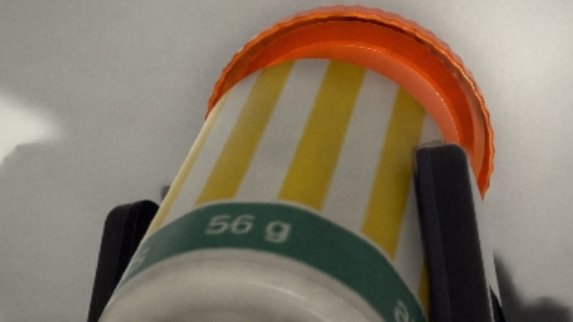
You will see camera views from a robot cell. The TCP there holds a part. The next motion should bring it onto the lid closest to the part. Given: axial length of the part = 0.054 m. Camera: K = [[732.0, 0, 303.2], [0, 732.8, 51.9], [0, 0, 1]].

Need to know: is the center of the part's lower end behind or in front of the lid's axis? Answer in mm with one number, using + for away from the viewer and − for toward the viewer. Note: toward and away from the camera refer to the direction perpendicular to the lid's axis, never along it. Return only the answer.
5.2
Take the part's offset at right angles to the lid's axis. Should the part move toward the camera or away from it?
toward
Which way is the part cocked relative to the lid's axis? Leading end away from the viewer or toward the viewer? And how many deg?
Away, 1°
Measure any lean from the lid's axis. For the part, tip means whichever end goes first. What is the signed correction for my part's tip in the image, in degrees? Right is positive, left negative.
-2°
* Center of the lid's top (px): [343, 155]
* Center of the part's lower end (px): [321, 183]
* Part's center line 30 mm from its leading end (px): [287, 286]
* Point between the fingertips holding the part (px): [296, 190]
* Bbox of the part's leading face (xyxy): [195, 58, 455, 295]
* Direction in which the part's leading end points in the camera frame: [0.18, -0.30, 0.94]
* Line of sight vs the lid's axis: 27°
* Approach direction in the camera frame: [0.15, -0.32, 0.93]
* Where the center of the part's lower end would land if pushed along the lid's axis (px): [323, 176]
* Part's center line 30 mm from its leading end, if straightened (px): [293, 290]
